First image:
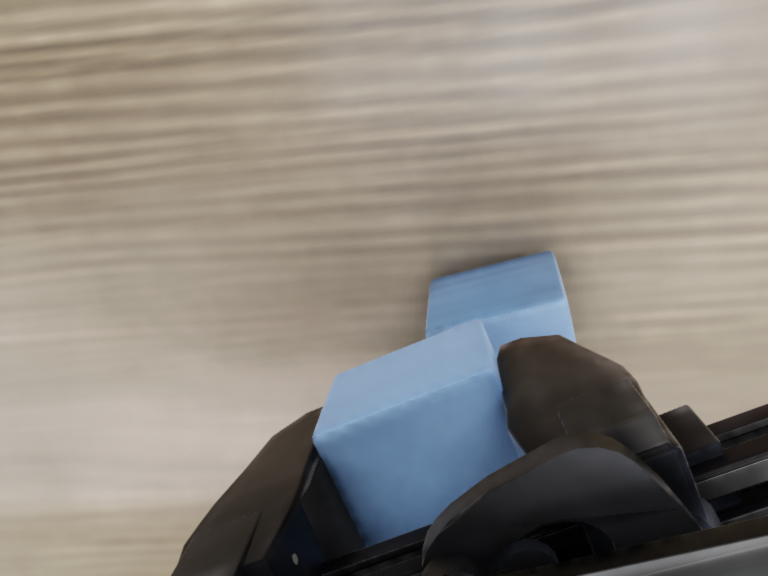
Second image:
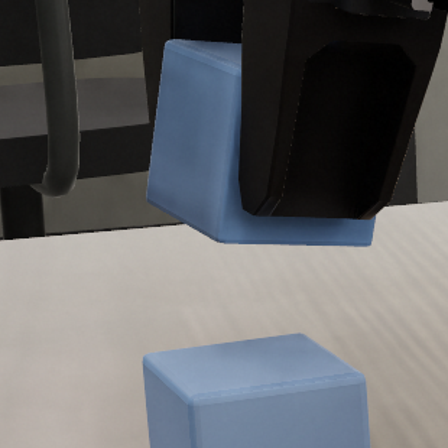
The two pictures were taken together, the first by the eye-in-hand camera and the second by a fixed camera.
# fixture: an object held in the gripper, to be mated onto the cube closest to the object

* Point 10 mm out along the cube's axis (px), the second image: (246, 301)
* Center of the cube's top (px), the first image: (509, 375)
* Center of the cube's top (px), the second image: (250, 361)

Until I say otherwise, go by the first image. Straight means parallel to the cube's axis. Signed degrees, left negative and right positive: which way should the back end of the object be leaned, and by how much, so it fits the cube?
-2°

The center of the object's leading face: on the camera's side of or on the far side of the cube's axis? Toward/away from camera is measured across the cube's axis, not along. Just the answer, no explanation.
Camera's side

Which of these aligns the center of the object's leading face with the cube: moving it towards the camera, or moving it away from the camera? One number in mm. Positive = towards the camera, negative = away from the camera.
-3.9
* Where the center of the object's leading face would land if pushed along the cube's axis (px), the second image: (263, 336)
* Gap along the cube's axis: 19.4 mm
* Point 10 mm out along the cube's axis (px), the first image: (513, 401)
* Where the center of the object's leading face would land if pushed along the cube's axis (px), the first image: (436, 362)
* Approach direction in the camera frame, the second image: [0.06, 0.96, 0.27]
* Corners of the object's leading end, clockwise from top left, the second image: (142, 200), (292, 204), (375, 247), (217, 243)

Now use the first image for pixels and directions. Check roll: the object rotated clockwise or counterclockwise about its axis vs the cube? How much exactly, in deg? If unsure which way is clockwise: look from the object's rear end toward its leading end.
Counterclockwise, 9°

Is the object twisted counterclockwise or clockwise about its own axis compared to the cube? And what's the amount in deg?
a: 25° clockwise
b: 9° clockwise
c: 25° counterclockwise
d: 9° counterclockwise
d

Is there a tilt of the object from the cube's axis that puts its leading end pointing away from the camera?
Yes

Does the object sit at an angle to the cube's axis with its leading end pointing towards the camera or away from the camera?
Away
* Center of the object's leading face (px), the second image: (256, 223)
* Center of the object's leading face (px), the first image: (435, 413)
